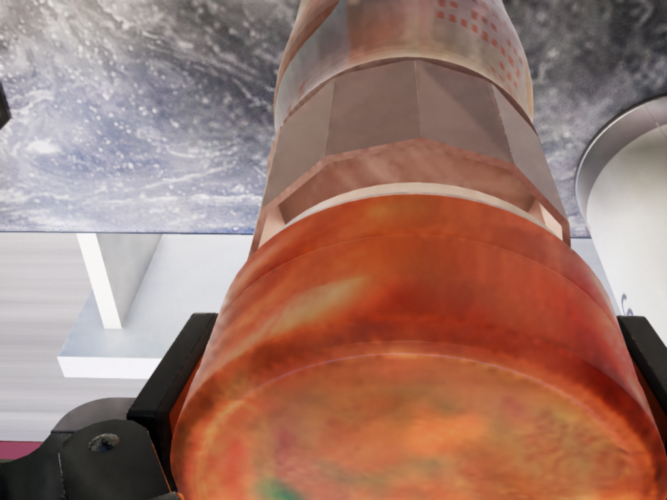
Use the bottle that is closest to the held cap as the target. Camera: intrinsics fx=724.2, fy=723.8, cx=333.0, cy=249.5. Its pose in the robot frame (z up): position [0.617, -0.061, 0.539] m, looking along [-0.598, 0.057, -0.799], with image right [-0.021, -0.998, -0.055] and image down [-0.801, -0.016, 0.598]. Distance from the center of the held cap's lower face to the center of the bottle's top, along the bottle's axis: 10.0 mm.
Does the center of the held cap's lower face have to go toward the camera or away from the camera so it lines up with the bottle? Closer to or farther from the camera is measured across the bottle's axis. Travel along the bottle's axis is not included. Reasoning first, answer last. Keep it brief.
Leading end at (412, 331), bottle at (407, 285)
Gap along the axis ≈ 10.0 mm
Pushed straight on, it lands at (411, 297)
Its miss has a component of 11.4 px away from the camera
Scale that way ≈ 3.86 px/mm
Offset = 11.4 / 3.86 = 3.0 mm
=> toward

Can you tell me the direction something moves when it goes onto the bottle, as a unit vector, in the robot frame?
[0.00, 0.00, -1.00]

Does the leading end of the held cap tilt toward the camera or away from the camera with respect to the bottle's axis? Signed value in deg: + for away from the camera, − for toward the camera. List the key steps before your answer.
If it were straight, the held cap would be seen about 43° from end-on
It's seen about 43° from end-on
Its rear end leans 43 - 43 = 0°
=> 0

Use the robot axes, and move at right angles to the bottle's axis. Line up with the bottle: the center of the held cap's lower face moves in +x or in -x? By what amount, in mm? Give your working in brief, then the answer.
Move right ≈ -0.6 mm, along [0.07, -1.00, 0.00]
Move away from the camera ≈ -3.0 mm, along [-1.00, -0.07, 0.00]
x: -0.6 × 0.07 + -3.0 × -1.0 = 3.0 mm
=> +x, 3.0 mm

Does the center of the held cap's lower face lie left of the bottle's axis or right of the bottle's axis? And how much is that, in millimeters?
right, 0.6 mm

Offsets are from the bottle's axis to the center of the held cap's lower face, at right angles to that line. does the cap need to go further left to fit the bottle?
yes

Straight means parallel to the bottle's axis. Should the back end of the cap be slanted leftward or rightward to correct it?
It should be slanted rightward.

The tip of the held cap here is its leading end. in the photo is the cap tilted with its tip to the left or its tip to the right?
right

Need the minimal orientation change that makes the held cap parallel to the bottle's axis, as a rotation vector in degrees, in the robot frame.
[2, 0, 0]
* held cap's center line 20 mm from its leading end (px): (411, 414)
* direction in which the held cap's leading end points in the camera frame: [0.09, -0.60, 0.79]
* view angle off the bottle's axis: 40°
